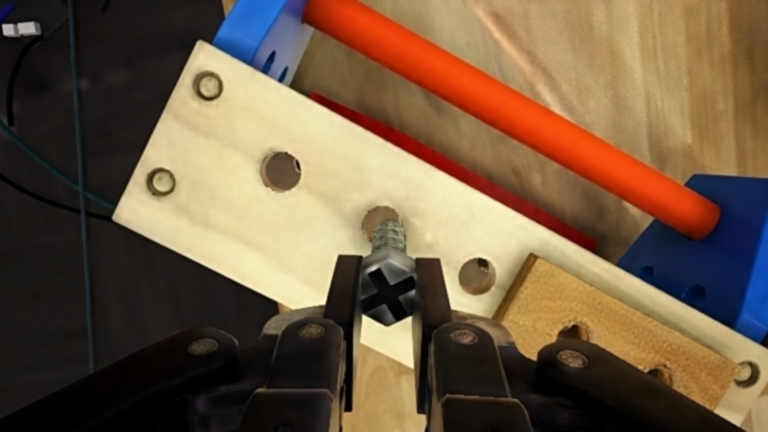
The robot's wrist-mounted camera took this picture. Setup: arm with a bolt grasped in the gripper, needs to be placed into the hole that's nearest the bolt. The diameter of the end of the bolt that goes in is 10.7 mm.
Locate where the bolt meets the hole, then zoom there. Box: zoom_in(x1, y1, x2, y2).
zoom_in(330, 180, 430, 280)
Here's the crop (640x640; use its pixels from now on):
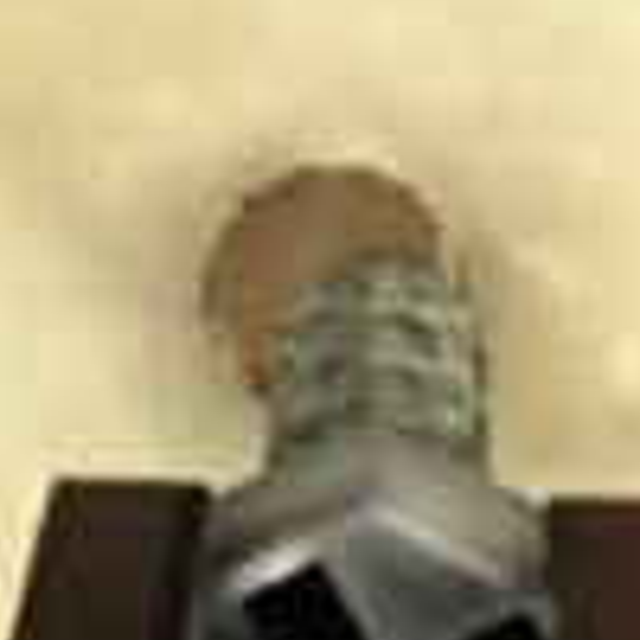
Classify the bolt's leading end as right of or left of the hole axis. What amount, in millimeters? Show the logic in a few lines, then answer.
Leading end at (381, 302), hole at (334, 292)
Gap along the axis ≈ 3.1 mm
Pushed straight in, it lands at (377, 293)
Its miss has a component of 43.0 px right
Scale that way ≈ 17.76 px/mm
Offset = 43.0 / 17.76 = 2.4 mm
=> Right, 2.4 mm
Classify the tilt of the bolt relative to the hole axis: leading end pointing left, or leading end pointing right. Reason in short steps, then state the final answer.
Leading end at (381, 302)
30 mm back along its center line: (375, 521)
If it were straight, that would be at (423, 400)
The difference has a component of 46.0 px left
At about 21.49 px/mm, that's 46.0 / 21.49 = 2.1 mm
Its rear end leans asin(2.1 / 30) = 4° that way, so its leading end points right
=> Right
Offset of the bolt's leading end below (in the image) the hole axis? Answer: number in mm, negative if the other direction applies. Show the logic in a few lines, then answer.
Leading end at (381, 302), hole at (334, 292)
Gap along the axis ≈ 3.1 mm
Pushed straight in, it lands at (377, 293)
Its miss has a component of 1.8 px down in the image
Scale that way ≈ 17.59 px/mm
Offset = 1.8 / 17.59 = 0.1 mm
=> 0.1
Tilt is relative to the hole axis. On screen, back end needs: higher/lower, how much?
Higher, 11°
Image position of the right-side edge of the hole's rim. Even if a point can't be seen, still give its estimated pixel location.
(459, 291)
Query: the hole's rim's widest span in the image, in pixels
250 px
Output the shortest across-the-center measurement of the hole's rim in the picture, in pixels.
242 px
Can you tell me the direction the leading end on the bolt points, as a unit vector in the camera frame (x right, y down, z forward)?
[0.02, -0.32, 0.95]
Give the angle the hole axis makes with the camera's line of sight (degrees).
9°
